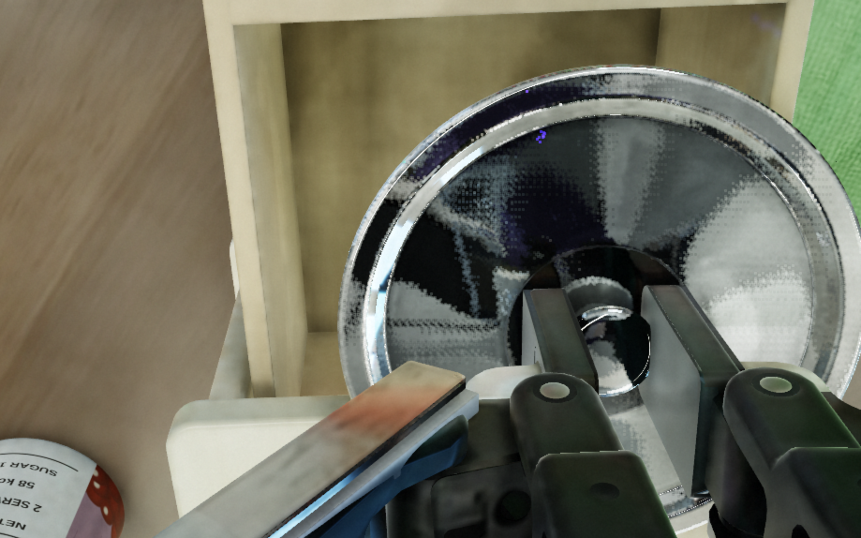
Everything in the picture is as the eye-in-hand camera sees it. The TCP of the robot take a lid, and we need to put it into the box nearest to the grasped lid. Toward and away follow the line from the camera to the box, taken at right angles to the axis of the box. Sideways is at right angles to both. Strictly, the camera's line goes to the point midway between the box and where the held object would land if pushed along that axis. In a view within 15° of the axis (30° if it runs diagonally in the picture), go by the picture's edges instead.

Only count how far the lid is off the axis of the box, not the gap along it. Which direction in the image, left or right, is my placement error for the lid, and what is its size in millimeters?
Right, 15.1 mm
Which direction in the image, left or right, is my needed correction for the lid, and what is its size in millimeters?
Left, 15.1 mm
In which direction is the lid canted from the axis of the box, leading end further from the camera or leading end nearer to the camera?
Further
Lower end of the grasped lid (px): (595, 326)
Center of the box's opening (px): (501, 282)
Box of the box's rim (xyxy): [231, 1, 788, 493]
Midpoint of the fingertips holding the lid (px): (600, 337)
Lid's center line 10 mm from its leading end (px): (605, 349)
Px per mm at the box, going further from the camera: 4.1
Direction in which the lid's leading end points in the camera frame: [0.04, -0.37, 0.93]
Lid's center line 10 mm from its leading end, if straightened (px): (607, 355)
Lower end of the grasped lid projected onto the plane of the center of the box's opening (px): (573, 272)
